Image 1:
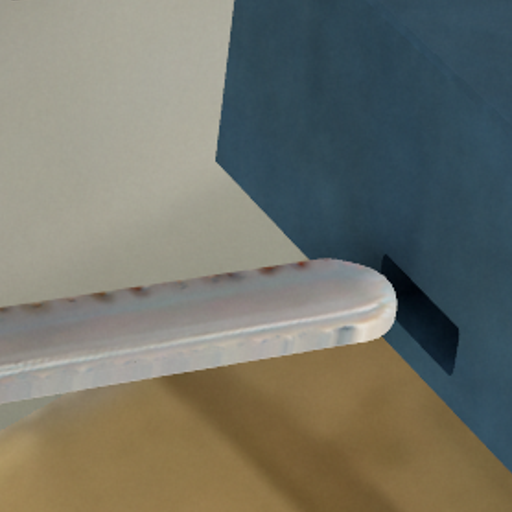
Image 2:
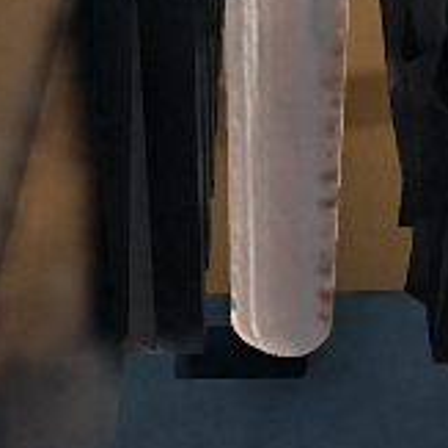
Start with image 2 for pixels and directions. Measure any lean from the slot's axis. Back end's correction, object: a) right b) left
b
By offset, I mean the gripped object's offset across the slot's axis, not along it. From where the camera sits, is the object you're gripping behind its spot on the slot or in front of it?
In front
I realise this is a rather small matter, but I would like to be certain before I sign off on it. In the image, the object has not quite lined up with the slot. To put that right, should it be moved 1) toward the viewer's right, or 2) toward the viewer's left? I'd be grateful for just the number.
2
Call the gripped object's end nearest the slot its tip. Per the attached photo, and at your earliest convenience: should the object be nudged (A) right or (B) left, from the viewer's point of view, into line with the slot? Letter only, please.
B
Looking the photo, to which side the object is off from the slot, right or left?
Right
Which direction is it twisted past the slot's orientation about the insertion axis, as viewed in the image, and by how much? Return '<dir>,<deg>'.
clockwise,8
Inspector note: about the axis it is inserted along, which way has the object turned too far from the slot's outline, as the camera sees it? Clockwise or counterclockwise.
clockwise
